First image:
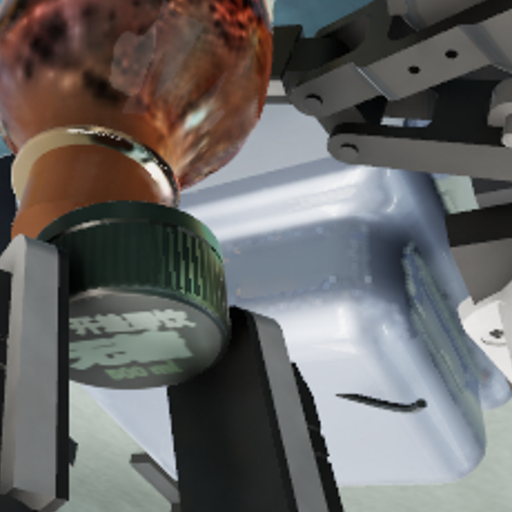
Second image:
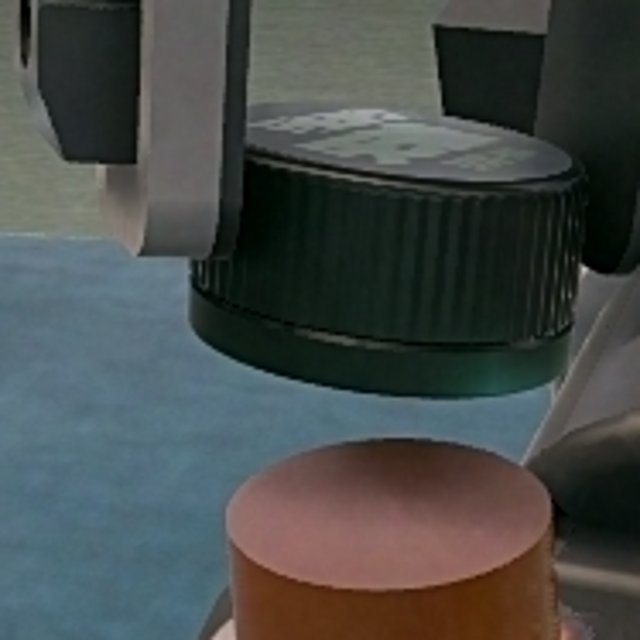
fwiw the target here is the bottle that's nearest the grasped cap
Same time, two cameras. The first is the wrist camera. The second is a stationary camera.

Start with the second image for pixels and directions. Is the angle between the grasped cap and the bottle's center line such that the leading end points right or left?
left
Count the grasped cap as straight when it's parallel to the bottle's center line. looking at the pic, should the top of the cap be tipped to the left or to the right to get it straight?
left
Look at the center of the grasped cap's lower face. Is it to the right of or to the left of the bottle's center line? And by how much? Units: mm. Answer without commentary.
0.3 mm left
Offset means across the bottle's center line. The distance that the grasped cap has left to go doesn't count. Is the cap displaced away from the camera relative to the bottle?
Yes
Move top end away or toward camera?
toward
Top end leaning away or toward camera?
away
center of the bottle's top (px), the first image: [78, 248]
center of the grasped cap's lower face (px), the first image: [124, 259]
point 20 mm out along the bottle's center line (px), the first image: [55, 344]
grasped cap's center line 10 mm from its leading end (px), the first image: [126, 313]
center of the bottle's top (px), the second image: [389, 507]
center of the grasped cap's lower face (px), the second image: [379, 338]
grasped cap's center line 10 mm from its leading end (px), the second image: [393, 215]
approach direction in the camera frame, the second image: [0.02, 0.86, 0.52]
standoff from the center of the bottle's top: 8.3 mm
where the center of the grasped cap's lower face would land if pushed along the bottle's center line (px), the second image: [382, 432]
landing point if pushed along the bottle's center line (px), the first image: [131, 220]
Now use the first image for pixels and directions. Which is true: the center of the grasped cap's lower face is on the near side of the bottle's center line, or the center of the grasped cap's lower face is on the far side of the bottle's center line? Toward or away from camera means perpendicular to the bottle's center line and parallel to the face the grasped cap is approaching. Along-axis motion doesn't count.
near side
